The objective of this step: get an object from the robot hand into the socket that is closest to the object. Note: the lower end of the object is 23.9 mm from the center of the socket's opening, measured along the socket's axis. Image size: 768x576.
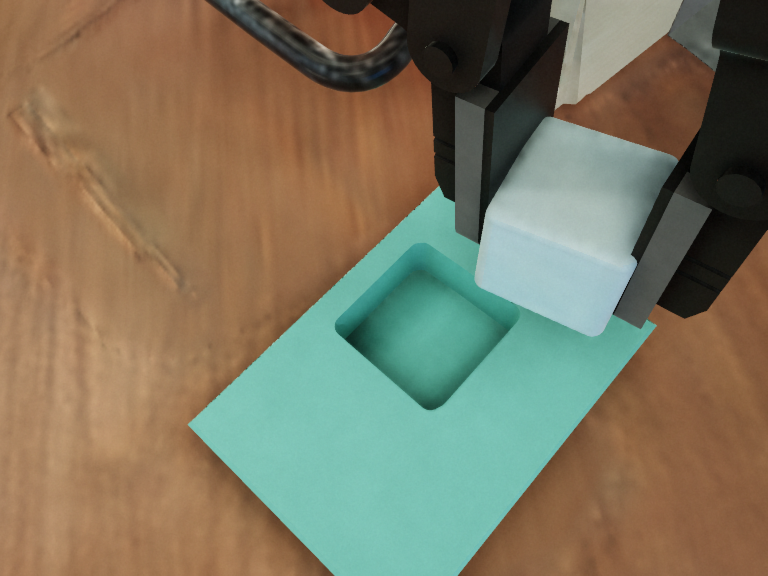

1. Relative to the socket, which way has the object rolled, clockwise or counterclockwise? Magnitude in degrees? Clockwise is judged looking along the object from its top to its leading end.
Counterclockwise, 12.4°
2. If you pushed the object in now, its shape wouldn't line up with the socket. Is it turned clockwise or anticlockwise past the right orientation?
It's turned anticlockwise past it.
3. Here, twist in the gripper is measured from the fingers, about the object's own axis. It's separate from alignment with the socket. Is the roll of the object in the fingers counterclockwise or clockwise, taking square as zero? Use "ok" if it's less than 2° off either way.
Counterclockwise
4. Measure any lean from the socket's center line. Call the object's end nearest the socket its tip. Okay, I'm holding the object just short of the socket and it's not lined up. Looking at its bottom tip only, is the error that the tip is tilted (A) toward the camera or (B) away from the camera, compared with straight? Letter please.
A
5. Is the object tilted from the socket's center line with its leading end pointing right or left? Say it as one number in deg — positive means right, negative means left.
4.2
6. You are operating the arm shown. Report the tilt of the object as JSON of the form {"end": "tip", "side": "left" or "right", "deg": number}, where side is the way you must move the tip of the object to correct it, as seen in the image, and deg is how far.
{"end": "tip", "side": "left", "deg": 4.2}
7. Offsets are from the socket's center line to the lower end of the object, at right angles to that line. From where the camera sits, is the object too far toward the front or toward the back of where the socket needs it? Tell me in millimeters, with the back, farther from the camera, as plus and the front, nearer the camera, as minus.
+8.4 mm
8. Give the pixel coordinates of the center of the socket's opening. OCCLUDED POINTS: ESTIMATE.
(427, 320)
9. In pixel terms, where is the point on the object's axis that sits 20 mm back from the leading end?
(578, 192)
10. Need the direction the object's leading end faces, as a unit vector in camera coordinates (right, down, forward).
[0.08, 0.51, 0.86]
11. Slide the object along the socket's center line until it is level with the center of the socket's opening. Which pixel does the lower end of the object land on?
(537, 313)
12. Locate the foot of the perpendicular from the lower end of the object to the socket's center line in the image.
(431, 268)
